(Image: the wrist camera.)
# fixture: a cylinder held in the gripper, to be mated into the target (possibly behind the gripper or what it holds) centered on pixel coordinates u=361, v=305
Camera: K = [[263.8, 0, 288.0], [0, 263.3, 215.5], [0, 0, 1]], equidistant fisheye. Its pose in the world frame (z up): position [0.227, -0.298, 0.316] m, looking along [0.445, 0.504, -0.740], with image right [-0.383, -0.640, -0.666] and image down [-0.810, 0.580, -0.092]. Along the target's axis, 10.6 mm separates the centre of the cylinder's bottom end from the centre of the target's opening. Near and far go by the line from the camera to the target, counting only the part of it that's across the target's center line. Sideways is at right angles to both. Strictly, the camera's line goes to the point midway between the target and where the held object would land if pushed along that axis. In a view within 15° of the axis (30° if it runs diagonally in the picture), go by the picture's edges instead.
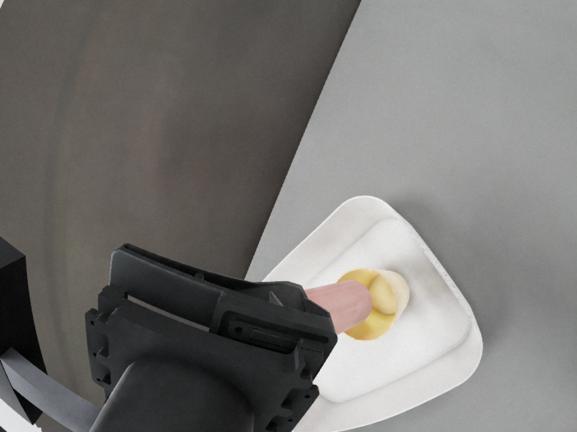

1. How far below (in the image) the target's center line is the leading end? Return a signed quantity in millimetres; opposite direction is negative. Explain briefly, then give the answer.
Leading end at (351, 302), target at (361, 305)
Gap along the axis ≈ 10.6 mm
Pushed straight in, it lands at (356, 300)
Its miss has a component of 6.8 px up in the image
Scale that way ≈ 0.98 px/mm
Offset = 6.8 / 0.98 = 6.9 mm
Answer: -6.9

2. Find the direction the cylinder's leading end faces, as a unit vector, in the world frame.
[0.00, 0.01, -1.00]

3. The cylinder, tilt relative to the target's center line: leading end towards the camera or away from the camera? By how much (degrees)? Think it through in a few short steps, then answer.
Leading end at (351, 302)
30 mm back along its center line: (335, 308)
If it were straight, that would be at (335, 308)
The difference has a component of 0.3 px towards the camera
At about 0.95 px/mm, that's 0.3 / 0.95 = 0.3 mm
Its tail end leans asin(0.3 / 30) = 1° that way, so its leading end points away from the camera
Answer: 1° away

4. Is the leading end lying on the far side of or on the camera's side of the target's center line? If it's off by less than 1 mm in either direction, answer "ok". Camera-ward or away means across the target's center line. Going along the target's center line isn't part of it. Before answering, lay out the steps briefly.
Leading end at (351, 302), target at (361, 305)
Gap along the axis ≈ 10.6 mm
Pushed straight in, it lands at (356, 300)
Its miss has a component of 2.3 px away from the camera
Scale that way ≈ 0.88 px/mm
Offset = 2.3 / 0.88 = 2.6 mm
Answer: Far side

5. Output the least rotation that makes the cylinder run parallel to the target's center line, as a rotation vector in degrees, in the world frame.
[-1, 0, 0]

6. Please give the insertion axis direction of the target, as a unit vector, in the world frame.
[0.00, 0.00, -1.00]

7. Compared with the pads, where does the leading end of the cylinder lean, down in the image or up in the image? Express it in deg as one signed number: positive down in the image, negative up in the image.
0
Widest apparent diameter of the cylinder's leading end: 44 px
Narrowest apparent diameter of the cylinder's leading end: 39 px
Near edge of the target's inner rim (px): (393, 292)
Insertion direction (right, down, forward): [0.67, 0.09, 0.74]
